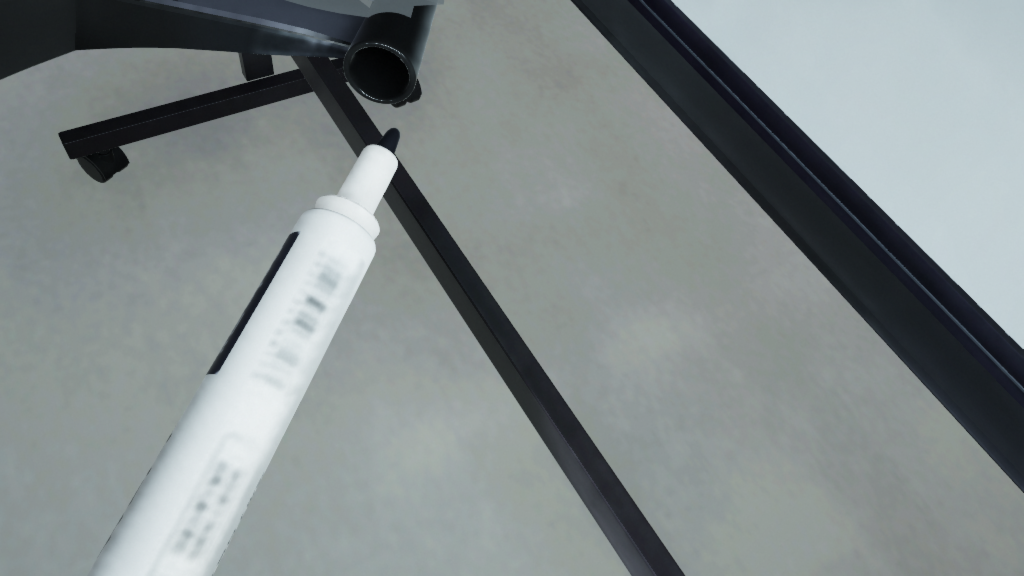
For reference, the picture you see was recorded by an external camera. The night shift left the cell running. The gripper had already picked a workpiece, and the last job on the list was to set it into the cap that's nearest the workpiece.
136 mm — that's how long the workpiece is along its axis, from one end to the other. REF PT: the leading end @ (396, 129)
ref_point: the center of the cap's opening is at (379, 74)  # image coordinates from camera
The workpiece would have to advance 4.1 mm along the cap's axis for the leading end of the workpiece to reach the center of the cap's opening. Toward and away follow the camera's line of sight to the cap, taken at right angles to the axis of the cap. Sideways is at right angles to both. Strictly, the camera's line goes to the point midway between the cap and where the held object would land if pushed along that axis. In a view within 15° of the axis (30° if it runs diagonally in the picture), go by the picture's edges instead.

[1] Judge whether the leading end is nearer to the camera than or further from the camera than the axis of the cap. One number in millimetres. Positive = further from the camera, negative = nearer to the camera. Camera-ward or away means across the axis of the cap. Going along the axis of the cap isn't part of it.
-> 8

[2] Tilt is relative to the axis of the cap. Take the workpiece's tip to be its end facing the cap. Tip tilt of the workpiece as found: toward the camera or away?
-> As found, the tip is tilted 12° toward the camera.

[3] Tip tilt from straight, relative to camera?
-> 12° toward the camera.

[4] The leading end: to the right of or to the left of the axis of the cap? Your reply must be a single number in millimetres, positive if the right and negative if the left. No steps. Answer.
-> 7

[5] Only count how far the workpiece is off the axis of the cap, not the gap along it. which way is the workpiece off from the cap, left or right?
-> right
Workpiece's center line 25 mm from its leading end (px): (343, 226)
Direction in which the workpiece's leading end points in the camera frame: [0.32, -0.82, 0.47]
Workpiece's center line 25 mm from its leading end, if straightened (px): (366, 219)
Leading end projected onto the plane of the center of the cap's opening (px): (400, 116)
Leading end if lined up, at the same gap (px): (374, 87)
